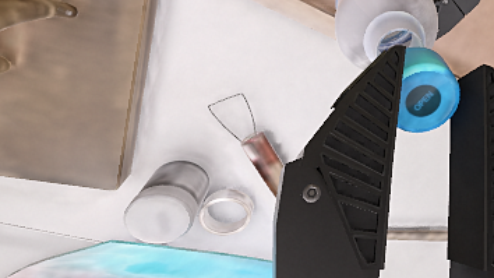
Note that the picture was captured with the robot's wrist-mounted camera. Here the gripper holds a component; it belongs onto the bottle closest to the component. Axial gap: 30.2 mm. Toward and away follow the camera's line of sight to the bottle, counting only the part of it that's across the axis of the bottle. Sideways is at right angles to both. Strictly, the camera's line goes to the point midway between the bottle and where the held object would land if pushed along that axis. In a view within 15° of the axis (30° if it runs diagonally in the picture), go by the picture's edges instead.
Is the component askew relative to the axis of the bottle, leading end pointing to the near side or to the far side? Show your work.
Leading end at [413, 80]
10 mm back along its center line: [419, 92]
If it were straight, that would be at [418, 90]
The difference has a component of 1.5 px to the far side
At about 2.24 px/mm, that's 1.5 / 2.24 = 0.7 mm
Its rear end leans asin(0.7 / 10) = 4° that way, so its leading end points to the near side
Answer: Near side
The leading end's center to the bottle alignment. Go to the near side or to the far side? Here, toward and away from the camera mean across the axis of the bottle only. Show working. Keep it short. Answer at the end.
Leading end at [413, 80], bottle at [399, 51]
Gap along the axis ≈ 30.2 mm
Pushed straight on, it lands at [401, 55]
Its miss has a component of 4.9 px to the far side
Scale that way ≈ 1.87 px/mm
Offset = 4.9 / 1.87 = 2.6 mm
Answer: Near side
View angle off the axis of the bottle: 21 deg
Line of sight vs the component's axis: 30 deg
